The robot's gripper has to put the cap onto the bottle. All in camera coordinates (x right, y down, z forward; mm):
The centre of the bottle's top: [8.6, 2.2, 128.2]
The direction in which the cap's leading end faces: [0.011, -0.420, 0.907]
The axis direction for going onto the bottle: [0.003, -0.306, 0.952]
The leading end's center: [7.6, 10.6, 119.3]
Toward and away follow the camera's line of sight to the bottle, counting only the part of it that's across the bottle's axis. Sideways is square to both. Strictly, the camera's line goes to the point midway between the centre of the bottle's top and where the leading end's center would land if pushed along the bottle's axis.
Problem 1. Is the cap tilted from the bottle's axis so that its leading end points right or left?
Right
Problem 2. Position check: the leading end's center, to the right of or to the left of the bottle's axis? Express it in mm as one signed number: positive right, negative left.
-1.9
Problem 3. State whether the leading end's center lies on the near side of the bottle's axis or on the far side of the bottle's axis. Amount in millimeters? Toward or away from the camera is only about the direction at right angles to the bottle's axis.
Far side, 5.1 mm
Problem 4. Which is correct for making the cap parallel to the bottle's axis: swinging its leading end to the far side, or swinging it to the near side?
Far side
